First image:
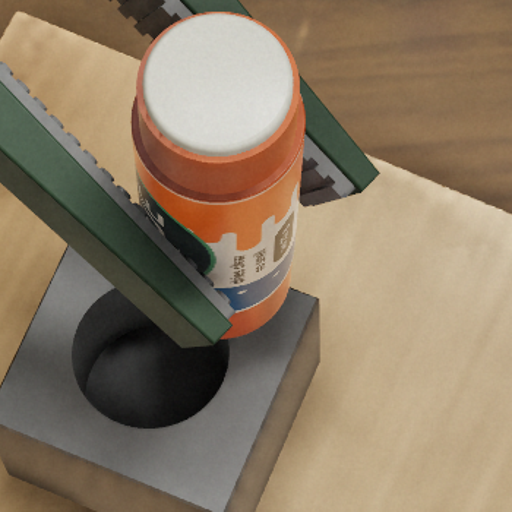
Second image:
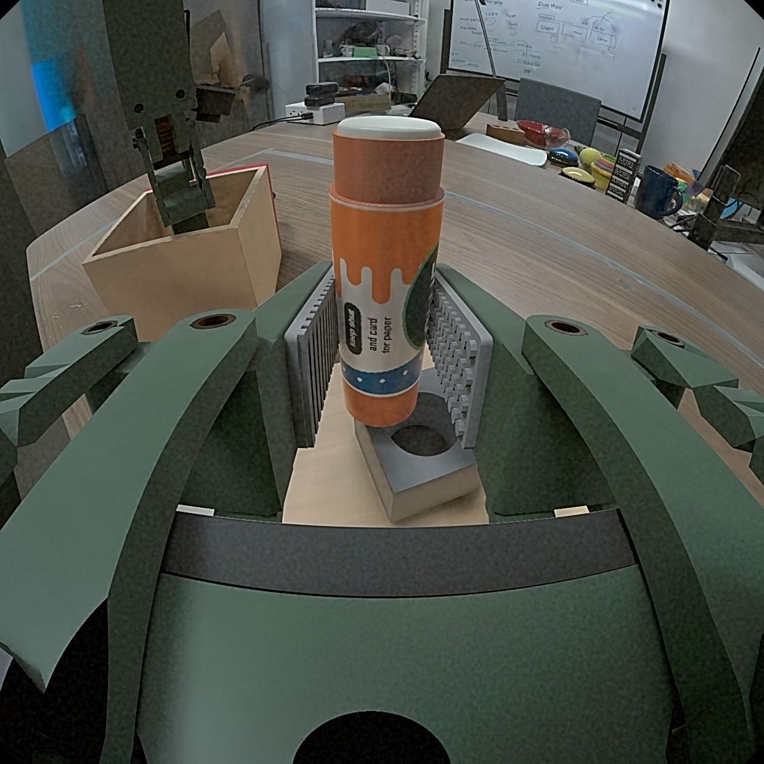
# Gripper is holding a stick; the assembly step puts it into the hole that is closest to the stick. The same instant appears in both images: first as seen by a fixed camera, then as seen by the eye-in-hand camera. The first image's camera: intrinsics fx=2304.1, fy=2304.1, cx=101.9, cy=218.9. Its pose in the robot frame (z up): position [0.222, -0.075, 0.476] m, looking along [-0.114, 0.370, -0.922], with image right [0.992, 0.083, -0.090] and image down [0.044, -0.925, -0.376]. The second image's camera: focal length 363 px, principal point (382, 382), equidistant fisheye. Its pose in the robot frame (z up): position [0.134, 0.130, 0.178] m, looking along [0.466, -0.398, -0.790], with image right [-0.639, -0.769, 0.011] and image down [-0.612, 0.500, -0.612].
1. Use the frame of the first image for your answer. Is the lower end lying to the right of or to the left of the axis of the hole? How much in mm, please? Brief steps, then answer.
Lower end at (219, 270), hole at (150, 352)
Gap along the axis ≈ 14.2 mm
Pushed straight in, it lands at (222, 296)
Its miss has a component of 80.5 px to the right
Scale that way ≈ 5.14 px/mm
Offset = 80.5 / 5.14 = 15.7 mm
So: Right, 15.7 mm

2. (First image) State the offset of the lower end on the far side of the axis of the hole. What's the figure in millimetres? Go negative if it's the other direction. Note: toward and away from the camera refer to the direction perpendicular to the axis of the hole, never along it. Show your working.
The first image: lower end at (219, 270), hole at (150, 352)
The second image: lower end at (380, 397), hole at (424, 422)
Let g be the gap along the axis, d the offset away from the first image's camera, and s the offset to the right in the first image
s ≈ 15.7 mm
In the first image it looks 12.4 mm out along the axis: 0.33 g + 0.94 d - 0.05 s = 12.4
In the second image it looks 5.8 mm out along the axis: 0.53 g - 0.78 d + 0.34 s = 5.8
Solving: g = 14.2 mm, d = 9.0 mm
So: 9.0

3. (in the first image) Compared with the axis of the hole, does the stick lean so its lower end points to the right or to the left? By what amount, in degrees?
Left, 2 degrees

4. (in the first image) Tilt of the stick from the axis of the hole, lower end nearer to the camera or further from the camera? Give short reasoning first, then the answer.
If it were straight, the stick would be seen about 21° from end-on
It's seen about 18° from end-on
Its top leans 21 - 18 = 3° nearer to the camera, so its lower end points further from the camera
So: Further

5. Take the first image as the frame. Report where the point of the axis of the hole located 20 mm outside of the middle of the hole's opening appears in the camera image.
(142, 318)

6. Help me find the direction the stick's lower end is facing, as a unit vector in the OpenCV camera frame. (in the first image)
[0.05, 0.32, 0.94]

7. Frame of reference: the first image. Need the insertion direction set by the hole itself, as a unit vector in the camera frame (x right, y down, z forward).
[0.09, 0.38, 0.92]

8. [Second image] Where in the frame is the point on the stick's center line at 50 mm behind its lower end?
(383, 283)

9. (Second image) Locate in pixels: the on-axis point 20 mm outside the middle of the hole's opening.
(430, 393)

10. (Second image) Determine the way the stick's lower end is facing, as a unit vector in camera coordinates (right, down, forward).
[-0.02, 0.66, 0.75]

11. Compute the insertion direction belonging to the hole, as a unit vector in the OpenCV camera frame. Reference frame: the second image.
[-0.01, 0.61, 0.79]

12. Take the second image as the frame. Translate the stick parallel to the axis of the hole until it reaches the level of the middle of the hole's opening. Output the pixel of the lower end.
(379, 417)

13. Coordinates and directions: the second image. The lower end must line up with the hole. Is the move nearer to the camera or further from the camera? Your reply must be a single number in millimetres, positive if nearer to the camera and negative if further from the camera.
0.1
